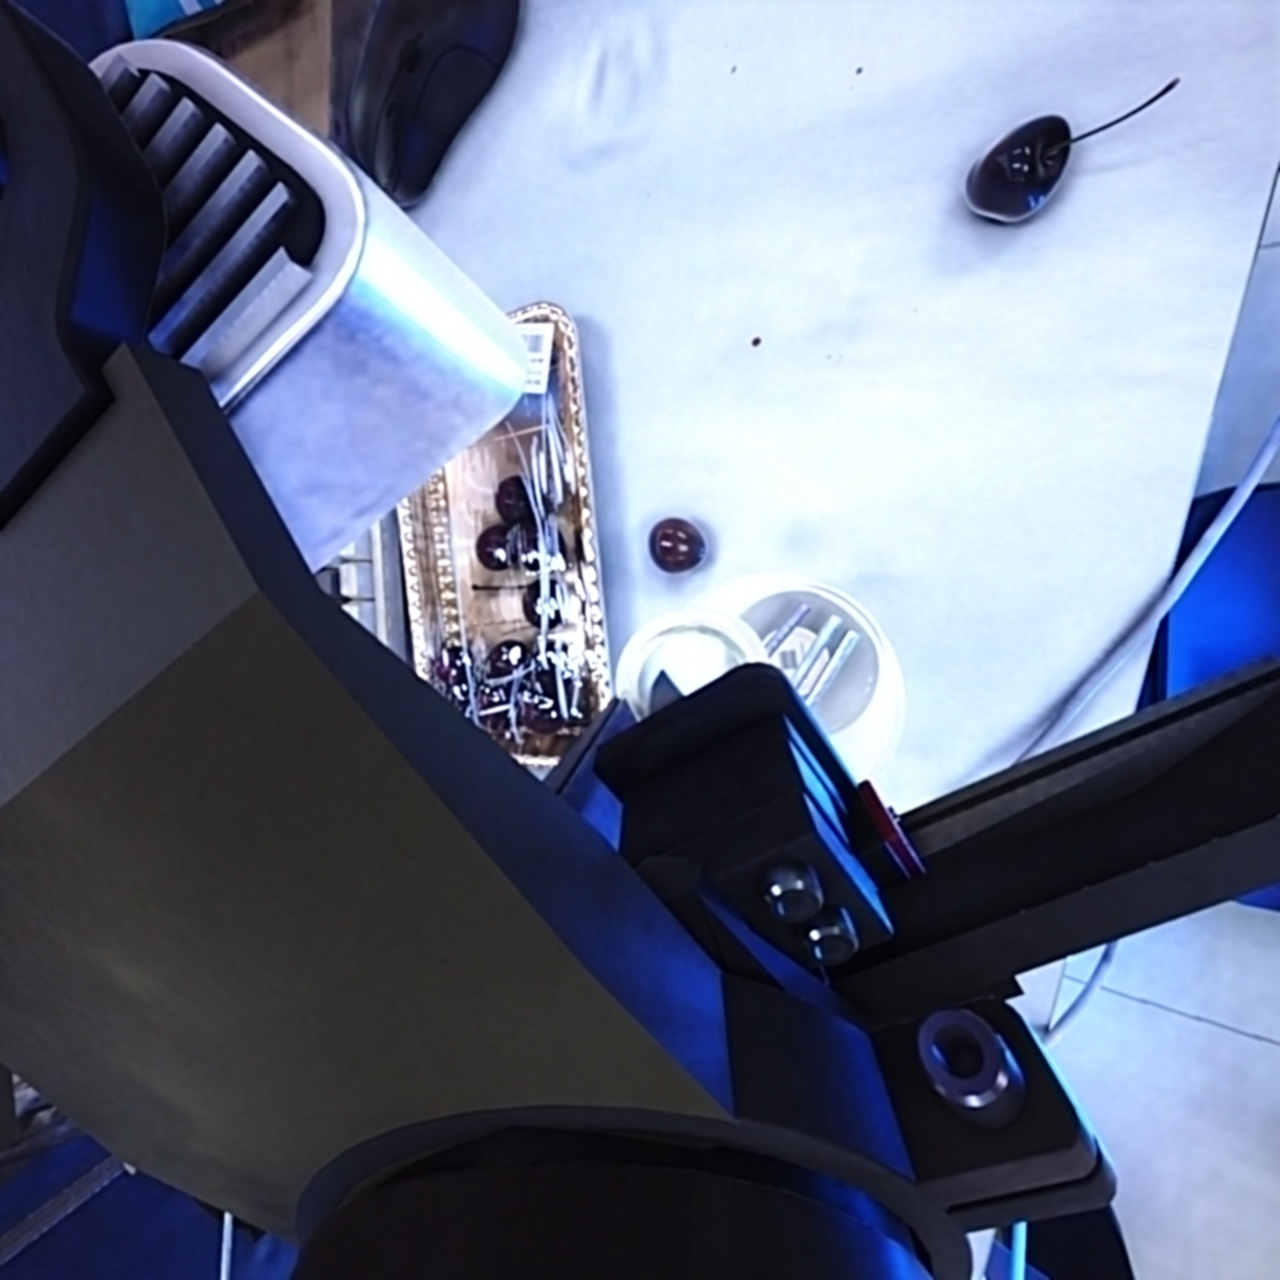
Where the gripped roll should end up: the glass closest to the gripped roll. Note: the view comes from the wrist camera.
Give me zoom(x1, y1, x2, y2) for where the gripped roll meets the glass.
zoom(420, 390, 1020, 990)
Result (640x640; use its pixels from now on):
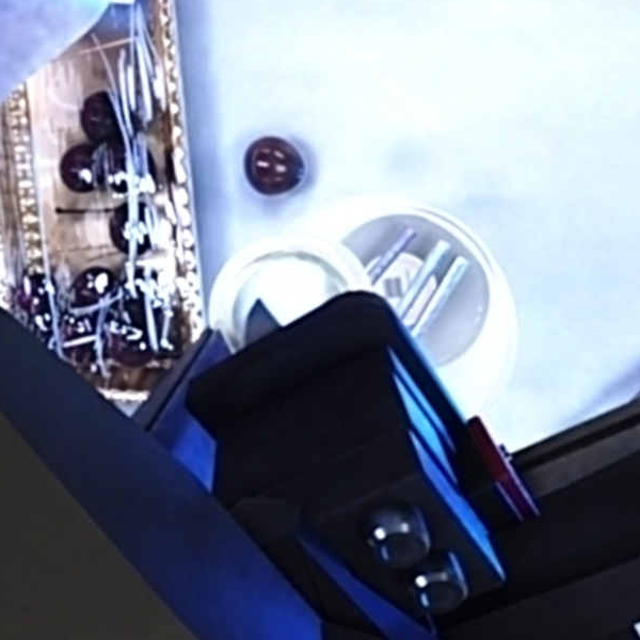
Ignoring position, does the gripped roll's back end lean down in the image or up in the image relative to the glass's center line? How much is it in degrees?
1 deg down
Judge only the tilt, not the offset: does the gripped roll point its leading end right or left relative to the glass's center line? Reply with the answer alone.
Left
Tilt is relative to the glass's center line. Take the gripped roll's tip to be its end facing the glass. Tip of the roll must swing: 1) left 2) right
2
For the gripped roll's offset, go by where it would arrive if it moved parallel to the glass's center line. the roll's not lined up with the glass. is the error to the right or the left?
to the left
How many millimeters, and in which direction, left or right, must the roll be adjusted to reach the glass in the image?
15.2 mm, right
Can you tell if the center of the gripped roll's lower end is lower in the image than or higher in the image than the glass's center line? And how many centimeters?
0.85 cm higher
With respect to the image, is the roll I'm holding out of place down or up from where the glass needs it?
up
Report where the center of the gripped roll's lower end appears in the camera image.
[297, 305]
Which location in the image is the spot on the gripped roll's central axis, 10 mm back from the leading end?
[292, 312]
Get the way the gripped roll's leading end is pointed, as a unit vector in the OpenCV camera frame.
[0.24, -0.12, 0.96]
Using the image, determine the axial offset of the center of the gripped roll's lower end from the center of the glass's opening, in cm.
1.63
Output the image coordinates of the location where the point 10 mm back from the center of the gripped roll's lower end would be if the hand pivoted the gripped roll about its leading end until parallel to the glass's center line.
[285, 311]
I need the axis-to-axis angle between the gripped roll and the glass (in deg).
11
